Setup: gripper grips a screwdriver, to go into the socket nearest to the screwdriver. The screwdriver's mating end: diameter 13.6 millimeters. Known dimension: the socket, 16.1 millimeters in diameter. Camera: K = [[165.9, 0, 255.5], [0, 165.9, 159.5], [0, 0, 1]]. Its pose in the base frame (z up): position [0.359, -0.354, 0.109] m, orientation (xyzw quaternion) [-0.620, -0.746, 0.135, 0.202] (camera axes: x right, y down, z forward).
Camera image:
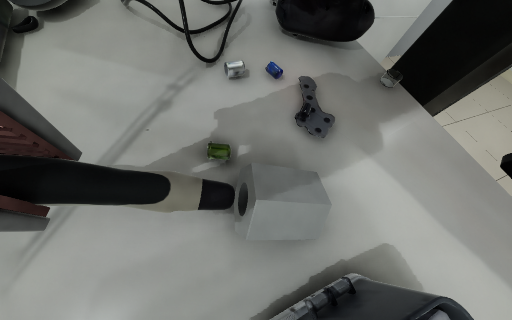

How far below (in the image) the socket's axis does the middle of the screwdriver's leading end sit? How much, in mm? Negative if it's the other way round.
-0.6

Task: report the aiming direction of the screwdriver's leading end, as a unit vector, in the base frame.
[-0.17, 0.94, -0.28]

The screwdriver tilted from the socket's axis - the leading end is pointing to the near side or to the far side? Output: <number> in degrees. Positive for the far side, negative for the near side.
3

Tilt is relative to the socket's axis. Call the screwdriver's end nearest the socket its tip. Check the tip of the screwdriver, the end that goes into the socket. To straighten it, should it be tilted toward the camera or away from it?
Toward the camera

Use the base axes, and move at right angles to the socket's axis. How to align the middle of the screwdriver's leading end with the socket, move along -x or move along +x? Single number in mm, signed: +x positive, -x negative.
0.5

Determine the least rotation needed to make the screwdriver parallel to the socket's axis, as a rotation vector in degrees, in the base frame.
[3, 1, 0]

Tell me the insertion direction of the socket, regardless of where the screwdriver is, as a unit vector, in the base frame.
[-0.17, 0.96, -0.23]

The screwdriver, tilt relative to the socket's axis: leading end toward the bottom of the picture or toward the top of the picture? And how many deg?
1° down
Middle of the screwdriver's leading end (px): (233, 196)
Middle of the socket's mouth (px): (242, 199)
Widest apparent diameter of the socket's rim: 34 px
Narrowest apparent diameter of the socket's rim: 10 px
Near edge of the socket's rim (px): (247, 199)
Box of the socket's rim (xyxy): [238, 182, 248, 216]
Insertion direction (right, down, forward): [0.93, 0.14, 0.33]
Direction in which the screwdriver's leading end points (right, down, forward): [0.91, 0.17, 0.37]
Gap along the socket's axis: 4.8 mm
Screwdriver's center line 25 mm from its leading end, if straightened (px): (174, 192)
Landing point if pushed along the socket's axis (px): (242, 197)
